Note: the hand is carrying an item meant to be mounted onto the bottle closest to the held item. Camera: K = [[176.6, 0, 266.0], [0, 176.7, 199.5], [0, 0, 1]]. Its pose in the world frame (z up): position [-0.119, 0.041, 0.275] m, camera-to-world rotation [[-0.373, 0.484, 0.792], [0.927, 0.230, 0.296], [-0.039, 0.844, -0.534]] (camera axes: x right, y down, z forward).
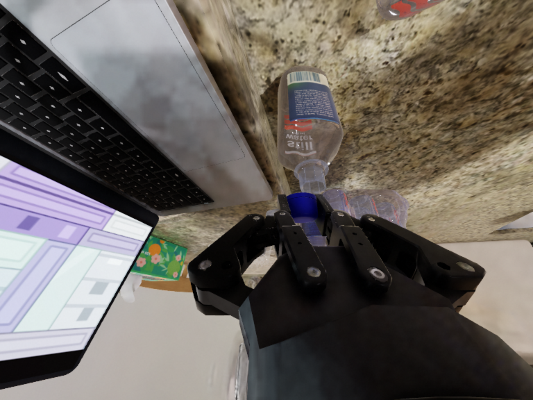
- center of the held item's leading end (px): (300, 198)
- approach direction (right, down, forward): [0.04, -0.84, 0.53]
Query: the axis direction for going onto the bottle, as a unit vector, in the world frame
[0.00, 0.00, -1.00]
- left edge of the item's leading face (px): (284, 200)
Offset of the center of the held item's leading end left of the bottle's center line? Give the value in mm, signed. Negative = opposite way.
12.6
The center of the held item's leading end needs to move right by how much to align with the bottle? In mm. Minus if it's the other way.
12.6
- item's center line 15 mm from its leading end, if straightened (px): (301, 212)
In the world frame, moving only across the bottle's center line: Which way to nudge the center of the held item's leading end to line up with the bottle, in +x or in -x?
-x
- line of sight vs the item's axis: 69 degrees
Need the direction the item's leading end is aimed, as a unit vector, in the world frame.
[-0.17, -0.11, -0.98]
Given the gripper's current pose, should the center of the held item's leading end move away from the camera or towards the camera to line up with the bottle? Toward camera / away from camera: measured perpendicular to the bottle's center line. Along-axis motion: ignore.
towards
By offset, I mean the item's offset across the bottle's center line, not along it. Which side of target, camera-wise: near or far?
Far.
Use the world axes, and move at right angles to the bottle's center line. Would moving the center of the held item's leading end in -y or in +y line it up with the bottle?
+y
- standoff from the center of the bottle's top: 6.8 mm
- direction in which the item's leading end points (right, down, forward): [0.00, -0.93, 0.36]
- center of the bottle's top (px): (313, 187)
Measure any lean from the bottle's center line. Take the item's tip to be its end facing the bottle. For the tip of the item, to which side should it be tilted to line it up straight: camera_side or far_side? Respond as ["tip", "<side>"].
["tip", "far_side"]
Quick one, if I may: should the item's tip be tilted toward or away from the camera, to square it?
Away
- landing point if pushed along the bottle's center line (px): (299, 192)
